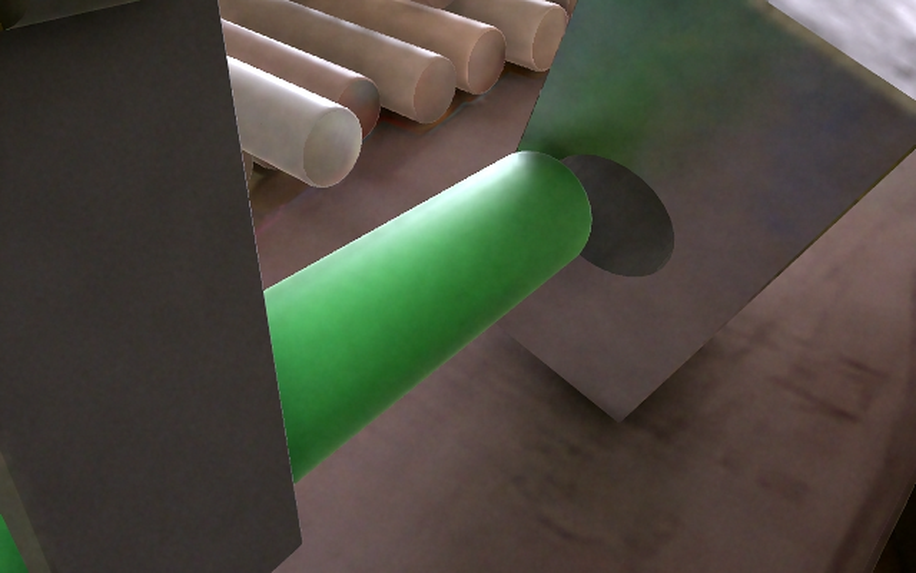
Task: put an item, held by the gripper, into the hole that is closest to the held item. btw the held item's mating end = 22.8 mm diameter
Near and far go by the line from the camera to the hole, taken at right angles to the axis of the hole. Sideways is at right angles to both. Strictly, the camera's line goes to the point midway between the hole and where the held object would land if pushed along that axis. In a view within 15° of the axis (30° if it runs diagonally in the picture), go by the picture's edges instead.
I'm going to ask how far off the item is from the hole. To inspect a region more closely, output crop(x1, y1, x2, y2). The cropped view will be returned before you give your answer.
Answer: crop(170, 23, 720, 573)
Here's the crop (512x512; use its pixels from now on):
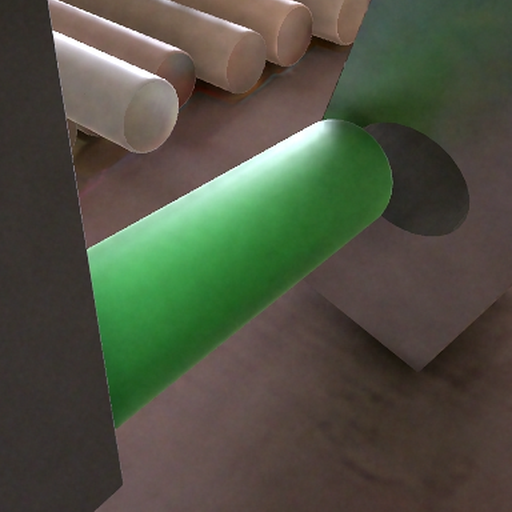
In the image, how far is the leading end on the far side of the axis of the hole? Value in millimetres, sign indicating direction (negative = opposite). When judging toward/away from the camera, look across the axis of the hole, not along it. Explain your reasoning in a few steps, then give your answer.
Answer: Leading end at [343, 172], hole at [405, 181]
Gap along the axis ≈ 3.2 mm
Pushed straight in, it lands at [352, 163]
Its miss has a component of 23.5 px further from the camera
Scale that way ≈ 3.24 px/mm
Offset = 23.5 / 3.24 = 7.3 mm
So: 7.3
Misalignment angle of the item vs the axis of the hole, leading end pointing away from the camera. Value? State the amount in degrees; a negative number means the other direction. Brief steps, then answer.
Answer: If it were straight, the item would be seen about 53° from end-on
It's seen about 38° from end-on
Its back end leans 53 - 38 = 15° nearer to the camera, so its leading end points further from the camera
So: 15
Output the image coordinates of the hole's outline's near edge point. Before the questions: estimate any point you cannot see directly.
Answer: [441, 147]
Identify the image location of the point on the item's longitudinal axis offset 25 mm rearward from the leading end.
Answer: [271, 221]
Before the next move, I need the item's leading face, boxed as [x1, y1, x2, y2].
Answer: [296, 117, 394, 225]
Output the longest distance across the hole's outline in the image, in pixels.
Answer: 139
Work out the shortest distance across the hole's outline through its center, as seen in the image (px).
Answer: 91
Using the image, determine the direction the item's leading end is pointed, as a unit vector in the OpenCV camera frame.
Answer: [0.58, -0.41, 0.70]
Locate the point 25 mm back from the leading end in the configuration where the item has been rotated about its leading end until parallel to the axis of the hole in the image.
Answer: [266, 250]
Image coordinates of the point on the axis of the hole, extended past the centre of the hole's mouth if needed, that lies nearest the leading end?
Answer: [397, 191]
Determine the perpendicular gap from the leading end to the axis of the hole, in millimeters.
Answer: 12.5
